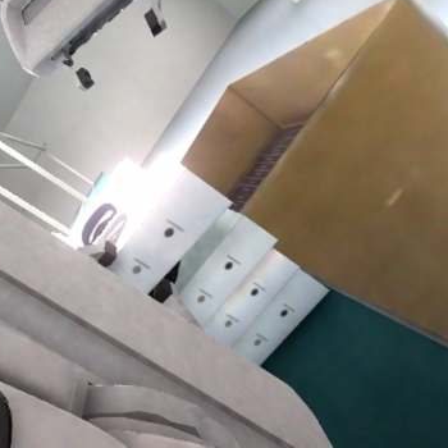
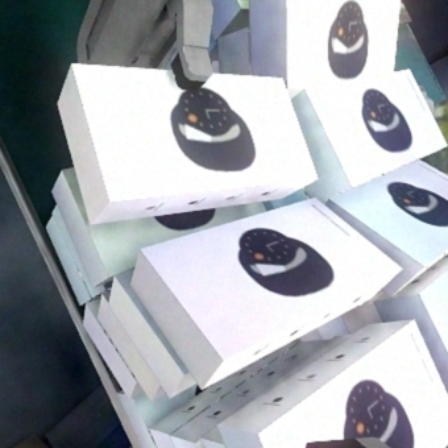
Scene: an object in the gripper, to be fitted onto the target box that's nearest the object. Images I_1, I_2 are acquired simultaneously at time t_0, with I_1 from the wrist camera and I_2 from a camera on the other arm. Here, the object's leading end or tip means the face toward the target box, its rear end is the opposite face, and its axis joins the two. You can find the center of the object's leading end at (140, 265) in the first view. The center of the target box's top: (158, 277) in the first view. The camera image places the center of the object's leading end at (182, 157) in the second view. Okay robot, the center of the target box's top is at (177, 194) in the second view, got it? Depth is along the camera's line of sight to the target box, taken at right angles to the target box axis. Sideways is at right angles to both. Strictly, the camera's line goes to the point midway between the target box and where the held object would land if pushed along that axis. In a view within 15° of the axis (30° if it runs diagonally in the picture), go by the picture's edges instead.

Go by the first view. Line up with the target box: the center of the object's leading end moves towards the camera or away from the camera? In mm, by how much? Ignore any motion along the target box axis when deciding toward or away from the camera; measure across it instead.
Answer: away, 18.0 mm
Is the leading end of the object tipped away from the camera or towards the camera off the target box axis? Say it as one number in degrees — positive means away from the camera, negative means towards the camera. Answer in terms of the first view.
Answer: 0
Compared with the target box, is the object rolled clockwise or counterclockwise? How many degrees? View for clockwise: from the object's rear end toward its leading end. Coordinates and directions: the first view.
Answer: clockwise, 9°
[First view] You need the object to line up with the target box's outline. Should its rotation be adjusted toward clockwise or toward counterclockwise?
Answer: It should be adjusted toward counterclockwise.
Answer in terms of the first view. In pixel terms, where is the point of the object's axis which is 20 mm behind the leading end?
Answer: (120, 252)
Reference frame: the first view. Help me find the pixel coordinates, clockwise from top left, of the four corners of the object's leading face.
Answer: (193, 174), (233, 202), (81, 365), (91, 298)
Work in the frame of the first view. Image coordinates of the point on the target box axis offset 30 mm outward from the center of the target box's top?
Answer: (131, 260)
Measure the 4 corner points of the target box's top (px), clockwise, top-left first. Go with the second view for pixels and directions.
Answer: (61, 169), (230, 131), (268, 214), (108, 278)
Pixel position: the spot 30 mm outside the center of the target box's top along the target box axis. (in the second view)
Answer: (200, 176)
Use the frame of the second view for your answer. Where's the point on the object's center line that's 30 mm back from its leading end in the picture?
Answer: (208, 132)
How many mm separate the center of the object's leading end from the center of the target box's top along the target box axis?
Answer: 27.8 mm
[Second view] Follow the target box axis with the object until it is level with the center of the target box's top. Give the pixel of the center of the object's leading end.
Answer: (163, 175)
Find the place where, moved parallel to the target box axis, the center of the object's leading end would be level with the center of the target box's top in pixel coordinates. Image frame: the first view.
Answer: (167, 282)
